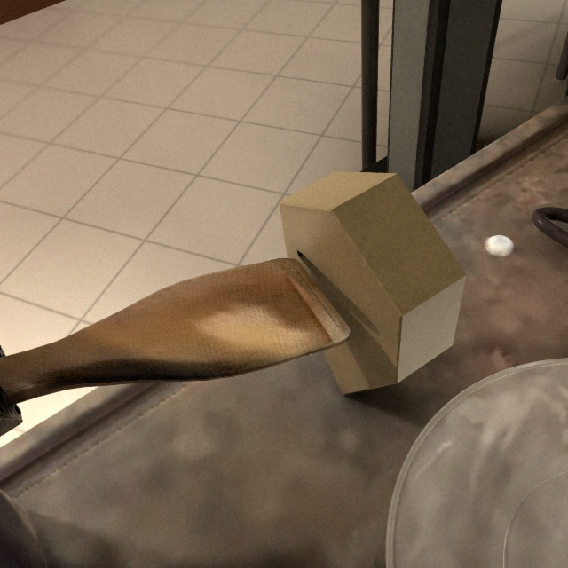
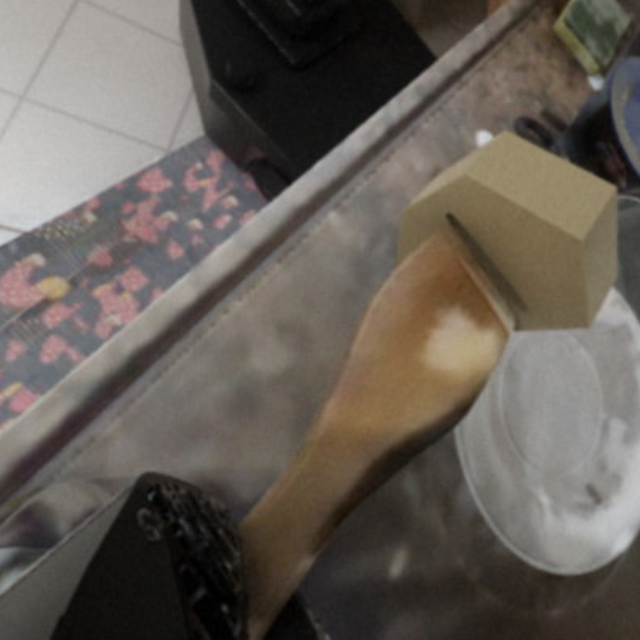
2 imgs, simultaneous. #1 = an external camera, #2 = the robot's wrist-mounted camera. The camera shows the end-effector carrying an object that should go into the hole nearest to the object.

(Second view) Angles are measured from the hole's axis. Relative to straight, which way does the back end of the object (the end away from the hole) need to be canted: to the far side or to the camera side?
Far side

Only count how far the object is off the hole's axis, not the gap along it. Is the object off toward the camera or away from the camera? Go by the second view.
toward the camera

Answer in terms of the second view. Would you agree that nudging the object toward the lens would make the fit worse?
Yes

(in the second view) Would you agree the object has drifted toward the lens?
Yes
